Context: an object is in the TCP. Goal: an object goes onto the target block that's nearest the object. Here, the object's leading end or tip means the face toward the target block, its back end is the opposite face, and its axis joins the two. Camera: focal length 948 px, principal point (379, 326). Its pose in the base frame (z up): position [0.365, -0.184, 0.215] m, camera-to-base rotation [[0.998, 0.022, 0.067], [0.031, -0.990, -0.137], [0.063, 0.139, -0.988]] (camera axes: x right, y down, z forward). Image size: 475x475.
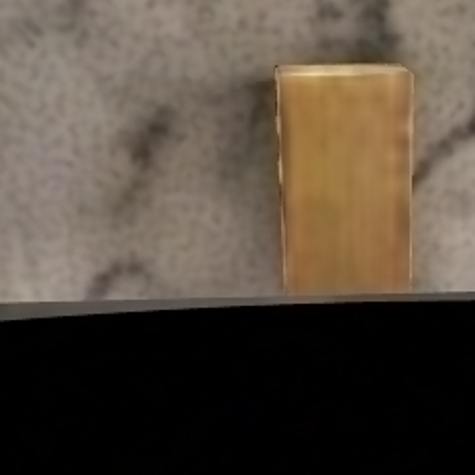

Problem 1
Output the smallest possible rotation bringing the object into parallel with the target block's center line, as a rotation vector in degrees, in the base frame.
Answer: [-13, -5, 0]
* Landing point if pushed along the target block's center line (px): (340, 244)
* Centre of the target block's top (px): (337, 235)
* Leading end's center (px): (341, 247)
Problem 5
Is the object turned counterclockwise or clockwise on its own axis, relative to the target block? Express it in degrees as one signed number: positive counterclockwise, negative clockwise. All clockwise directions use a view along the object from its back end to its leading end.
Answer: -0.6
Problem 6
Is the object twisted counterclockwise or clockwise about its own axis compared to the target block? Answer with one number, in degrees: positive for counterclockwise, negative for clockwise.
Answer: -0.6
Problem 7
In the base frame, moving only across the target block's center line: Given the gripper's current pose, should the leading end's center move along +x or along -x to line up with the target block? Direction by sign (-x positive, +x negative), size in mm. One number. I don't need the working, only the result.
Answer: 0.7
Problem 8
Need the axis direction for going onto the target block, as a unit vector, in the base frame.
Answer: [0.00, 0.00, -1.00]
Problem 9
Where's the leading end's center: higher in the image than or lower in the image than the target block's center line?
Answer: Lower
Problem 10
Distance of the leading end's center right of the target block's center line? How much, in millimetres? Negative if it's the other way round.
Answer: 0.6
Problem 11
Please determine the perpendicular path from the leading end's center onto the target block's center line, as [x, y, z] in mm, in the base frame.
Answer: [-0.7, 1.9, 0.0]
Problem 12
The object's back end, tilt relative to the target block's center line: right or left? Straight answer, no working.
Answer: Right
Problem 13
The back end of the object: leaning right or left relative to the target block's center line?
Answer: Right
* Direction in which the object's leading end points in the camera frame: [-0.14, -0.36, 0.92]
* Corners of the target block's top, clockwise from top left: (271, 63), (387, 60), (399, 398), (288, 403)
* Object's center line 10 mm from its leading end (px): (346, 261)
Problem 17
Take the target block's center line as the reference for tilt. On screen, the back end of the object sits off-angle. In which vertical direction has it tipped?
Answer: Down
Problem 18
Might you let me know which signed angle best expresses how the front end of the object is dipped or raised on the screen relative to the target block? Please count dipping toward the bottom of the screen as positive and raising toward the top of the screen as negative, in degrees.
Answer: -13.5°
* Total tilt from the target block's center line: 14.2 deg
